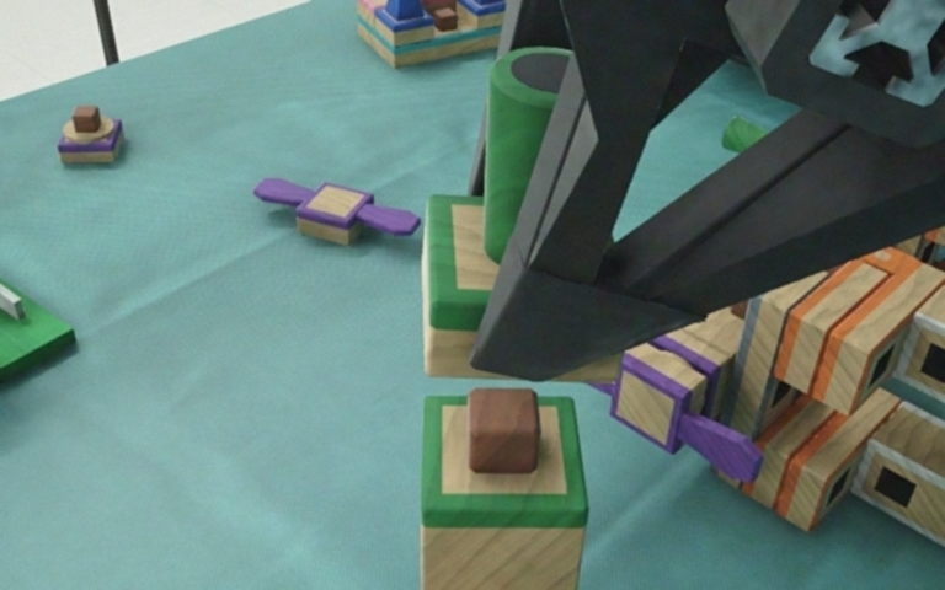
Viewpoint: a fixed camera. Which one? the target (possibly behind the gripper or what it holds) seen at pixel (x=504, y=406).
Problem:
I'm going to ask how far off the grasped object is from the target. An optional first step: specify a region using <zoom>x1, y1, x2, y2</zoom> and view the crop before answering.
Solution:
<zoom>250, 0, 720, 470</zoom>
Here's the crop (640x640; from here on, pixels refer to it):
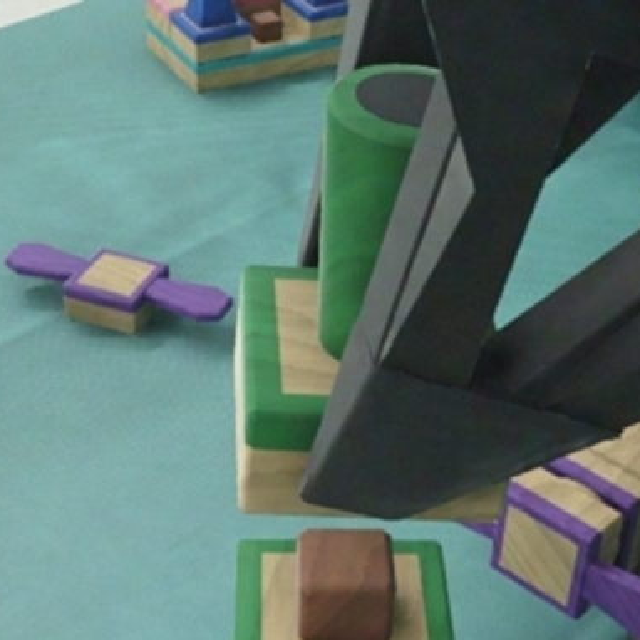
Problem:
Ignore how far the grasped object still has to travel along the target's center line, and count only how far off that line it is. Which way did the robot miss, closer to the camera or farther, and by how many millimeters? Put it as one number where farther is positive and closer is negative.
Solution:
-4.3 mm
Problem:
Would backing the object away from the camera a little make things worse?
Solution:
No
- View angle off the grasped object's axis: 51°
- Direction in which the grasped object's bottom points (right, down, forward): [-0.10, 0.79, 0.61]
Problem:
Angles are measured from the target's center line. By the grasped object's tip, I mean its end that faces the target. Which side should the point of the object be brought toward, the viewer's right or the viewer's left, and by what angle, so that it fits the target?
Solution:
The viewer's right, 4°
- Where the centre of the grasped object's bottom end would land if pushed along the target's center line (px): [350, 576]
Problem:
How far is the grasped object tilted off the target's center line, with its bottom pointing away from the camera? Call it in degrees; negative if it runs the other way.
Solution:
-1
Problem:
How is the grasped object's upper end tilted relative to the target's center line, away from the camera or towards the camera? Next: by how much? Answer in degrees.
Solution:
Away, 1°
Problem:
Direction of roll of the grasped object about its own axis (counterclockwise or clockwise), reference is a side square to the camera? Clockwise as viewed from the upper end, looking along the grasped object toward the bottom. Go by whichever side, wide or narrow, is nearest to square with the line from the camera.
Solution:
Counterclockwise
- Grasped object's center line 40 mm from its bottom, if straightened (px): [378, 157]
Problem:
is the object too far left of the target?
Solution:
no
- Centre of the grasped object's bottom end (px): [359, 439]
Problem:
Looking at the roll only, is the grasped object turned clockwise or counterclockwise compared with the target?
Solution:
Counterclockwise
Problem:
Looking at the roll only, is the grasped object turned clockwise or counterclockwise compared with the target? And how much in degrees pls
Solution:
Counterclockwise, 2°
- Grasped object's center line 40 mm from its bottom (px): [405, 158]
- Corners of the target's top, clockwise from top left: [300, 523], [389, 523], [395, 587], [302, 587]
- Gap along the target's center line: 24.3 mm
